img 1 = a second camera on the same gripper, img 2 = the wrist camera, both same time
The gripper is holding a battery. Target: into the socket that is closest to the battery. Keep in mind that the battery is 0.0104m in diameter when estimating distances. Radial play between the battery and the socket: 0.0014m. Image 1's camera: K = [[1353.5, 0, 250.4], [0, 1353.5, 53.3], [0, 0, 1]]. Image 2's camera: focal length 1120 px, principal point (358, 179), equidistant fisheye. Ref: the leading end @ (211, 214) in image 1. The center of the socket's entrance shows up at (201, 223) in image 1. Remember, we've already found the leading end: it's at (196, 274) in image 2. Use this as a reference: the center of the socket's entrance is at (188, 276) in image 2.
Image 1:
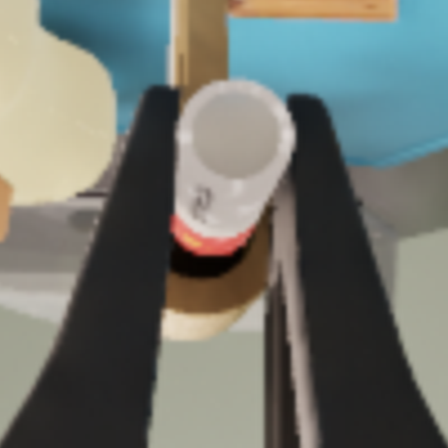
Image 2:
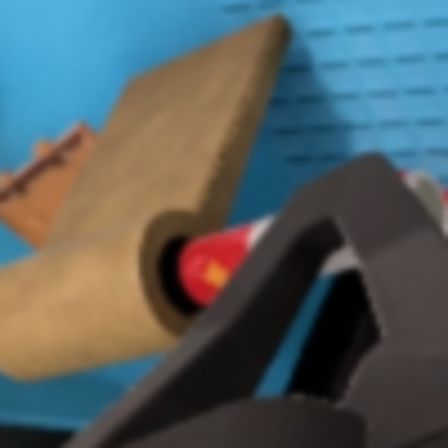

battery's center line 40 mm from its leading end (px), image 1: (233, 143)
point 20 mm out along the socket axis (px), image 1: (209, 195)
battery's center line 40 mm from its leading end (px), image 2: (406, 213)
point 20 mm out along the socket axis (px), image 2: (286, 248)
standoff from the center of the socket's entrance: 0.2 mm
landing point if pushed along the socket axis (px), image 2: (195, 275)
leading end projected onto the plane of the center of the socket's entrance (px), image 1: (211, 214)
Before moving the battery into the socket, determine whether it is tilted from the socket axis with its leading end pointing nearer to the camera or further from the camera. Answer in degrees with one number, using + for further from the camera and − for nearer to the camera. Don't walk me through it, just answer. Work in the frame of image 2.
0
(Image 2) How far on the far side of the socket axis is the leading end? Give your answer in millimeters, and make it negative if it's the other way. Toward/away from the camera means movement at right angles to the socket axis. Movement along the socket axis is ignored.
1.7
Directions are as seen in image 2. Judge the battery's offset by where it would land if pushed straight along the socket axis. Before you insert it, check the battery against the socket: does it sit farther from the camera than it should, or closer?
Farther
